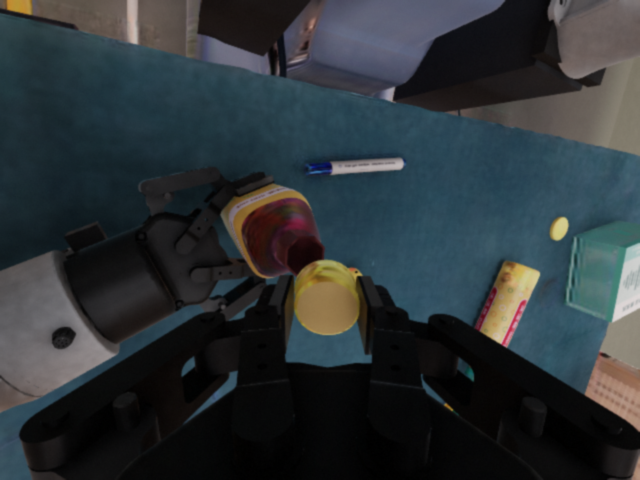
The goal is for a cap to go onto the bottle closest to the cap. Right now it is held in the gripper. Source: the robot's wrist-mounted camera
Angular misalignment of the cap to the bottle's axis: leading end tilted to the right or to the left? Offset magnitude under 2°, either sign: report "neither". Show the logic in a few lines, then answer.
Leading end at (325, 287)
20 mm back along its center line: (326, 305)
If it were straight, that would be at (342, 303)
The difference has a component of 15.2 px to the left
At about 1.91 px/mm, that's 15.2 / 1.91 = 8.0 mm
Its tail end leans asin(8.0 / 20) = 24° that way, so its leading end points to the right
=> right
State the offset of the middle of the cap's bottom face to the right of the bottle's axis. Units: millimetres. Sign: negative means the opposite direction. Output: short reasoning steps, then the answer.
Leading end at (325, 287), bottle at (305, 256)
Gap along the axis ≈ 30.4 mm
Pushed straight on, it lands at (305, 269)
Its miss has a component of 0.2 px to the right
Scale that way ≈ 1.52 px/mm
Offset = 0.2 / 1.52 = 0.1 mm
=> 0.1
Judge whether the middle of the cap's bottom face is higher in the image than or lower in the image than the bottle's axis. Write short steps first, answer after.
Leading end at (325, 287), bottle at (305, 256)
Gap along the axis ≈ 30.4 mm
Pushed straight on, it lands at (305, 269)
Its miss has a component of 13.1 px toward the bottom of the picture
Scale that way ≈ 1.52 px/mm
Offset = 13.1 / 1.52 = 8.6 mm
=> lower
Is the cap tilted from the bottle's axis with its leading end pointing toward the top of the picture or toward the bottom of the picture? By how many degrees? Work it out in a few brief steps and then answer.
Leading end at (325, 287)
20 mm back along its center line: (326, 305)
If it were straight, that would be at (342, 303)
The difference has a component of 0.8 px toward the bottom of the picture
At about 1.89 px/mm, that's 0.8 / 1.89 = 0.4 mm
Its tail end leans asin(0.4 / 20) = 1° that way, so its leading end points toward the top of the picture
=> up, 1°
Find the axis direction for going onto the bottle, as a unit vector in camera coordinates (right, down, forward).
[-0.40, -0.24, 0.89]
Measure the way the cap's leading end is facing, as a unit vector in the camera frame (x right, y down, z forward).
[0.00, -0.28, 0.96]
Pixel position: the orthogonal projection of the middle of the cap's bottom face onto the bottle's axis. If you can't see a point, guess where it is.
(325, 272)
